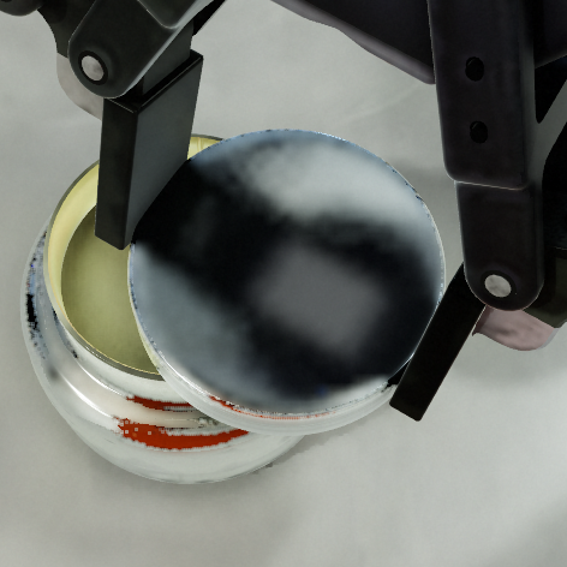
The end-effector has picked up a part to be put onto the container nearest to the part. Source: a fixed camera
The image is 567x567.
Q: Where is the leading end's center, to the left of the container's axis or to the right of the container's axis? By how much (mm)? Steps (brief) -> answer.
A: Leading end at (287, 288), container at (182, 250)
Gap along the axis ≈ 4.9 mm
Pushed straight on, it lands at (287, 297)
Its miss has a component of 102.1 px right
Scale that way ≈ 4.69 px/mm
Offset = 102.1 / 4.69 = 21.8 mm
So: right, 21.8 mm
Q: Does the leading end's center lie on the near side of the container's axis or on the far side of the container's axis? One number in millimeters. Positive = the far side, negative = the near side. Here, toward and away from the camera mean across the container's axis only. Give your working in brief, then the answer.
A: Leading end at (287, 288), container at (182, 250)
Gap along the axis ≈ 4.9 mm
Pushed straight on, it lands at (287, 297)
Its miss has a component of 51.4 px to the near side
Scale that way ≈ 4.29 px/mm
Offset = 51.4 / 4.29 = 12.0 mm
So: -12.0
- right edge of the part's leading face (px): (435, 281)
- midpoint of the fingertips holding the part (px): (271, 310)
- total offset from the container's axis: 24.8 mm
